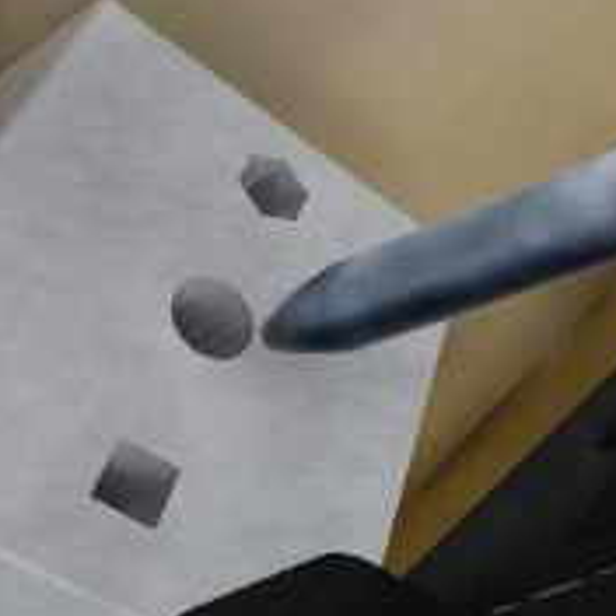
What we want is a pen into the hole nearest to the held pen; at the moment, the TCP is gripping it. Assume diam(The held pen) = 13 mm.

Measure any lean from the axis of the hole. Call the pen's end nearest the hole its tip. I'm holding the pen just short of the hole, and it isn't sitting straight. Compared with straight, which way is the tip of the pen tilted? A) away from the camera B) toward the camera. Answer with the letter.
A
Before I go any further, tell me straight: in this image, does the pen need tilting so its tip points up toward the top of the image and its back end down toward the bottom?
No
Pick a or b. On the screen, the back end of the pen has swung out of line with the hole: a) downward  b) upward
a
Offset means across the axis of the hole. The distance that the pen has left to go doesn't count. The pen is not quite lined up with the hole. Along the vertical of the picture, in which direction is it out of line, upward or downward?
Downward
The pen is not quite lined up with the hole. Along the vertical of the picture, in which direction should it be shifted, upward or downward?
Upward
